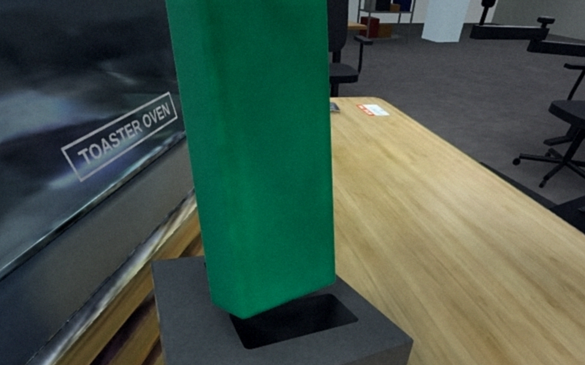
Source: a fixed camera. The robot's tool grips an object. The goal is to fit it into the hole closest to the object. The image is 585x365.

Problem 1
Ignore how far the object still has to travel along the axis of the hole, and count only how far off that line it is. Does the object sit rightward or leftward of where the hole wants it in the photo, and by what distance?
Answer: Leftward, 5 mm
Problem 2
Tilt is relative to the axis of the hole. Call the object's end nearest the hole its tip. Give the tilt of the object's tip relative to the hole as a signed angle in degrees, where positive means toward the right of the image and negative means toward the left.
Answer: +8°
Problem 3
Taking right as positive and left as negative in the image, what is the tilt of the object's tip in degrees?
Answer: 8°
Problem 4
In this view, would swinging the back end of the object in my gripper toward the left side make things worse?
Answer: Yes
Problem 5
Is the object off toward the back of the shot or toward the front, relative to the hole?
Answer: Toward the back
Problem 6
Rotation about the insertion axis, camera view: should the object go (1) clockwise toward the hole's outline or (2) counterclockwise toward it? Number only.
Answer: 1
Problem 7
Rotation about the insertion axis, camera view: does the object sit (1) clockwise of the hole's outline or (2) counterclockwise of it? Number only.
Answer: 2
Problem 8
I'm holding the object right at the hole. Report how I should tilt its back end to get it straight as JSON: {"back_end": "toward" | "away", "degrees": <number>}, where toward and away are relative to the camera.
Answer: {"back_end": "toward", "degrees": 9}
